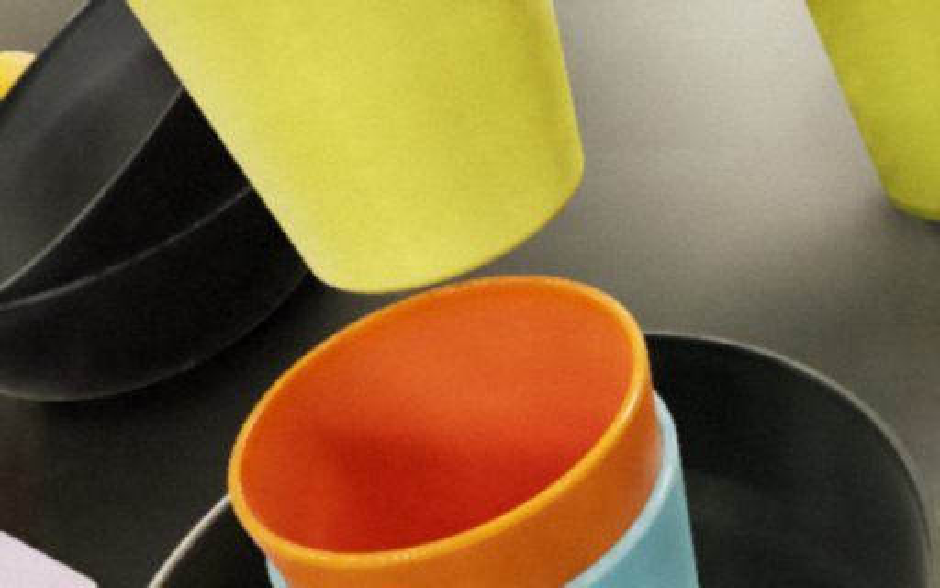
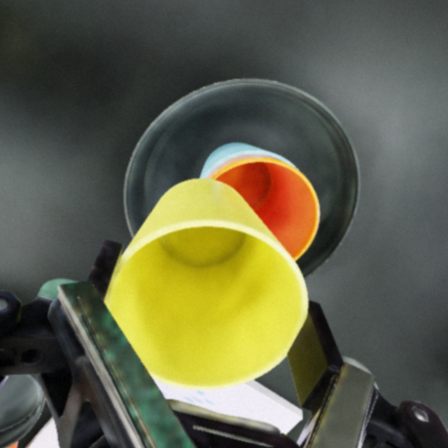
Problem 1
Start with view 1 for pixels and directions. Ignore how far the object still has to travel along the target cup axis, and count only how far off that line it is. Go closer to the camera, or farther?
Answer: Closer.
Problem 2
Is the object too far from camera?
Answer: Yes
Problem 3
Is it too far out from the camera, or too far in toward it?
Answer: Too far out from the camera, 31 mm.
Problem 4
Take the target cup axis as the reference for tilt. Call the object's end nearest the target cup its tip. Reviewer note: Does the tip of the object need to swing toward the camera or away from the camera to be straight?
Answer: The tip needs to swing 2° away from the camera.
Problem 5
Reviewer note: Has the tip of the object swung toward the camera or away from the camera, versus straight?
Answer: The tip has swung 2° toward the camera.
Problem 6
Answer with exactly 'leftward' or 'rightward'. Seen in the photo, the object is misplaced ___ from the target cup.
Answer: rightward
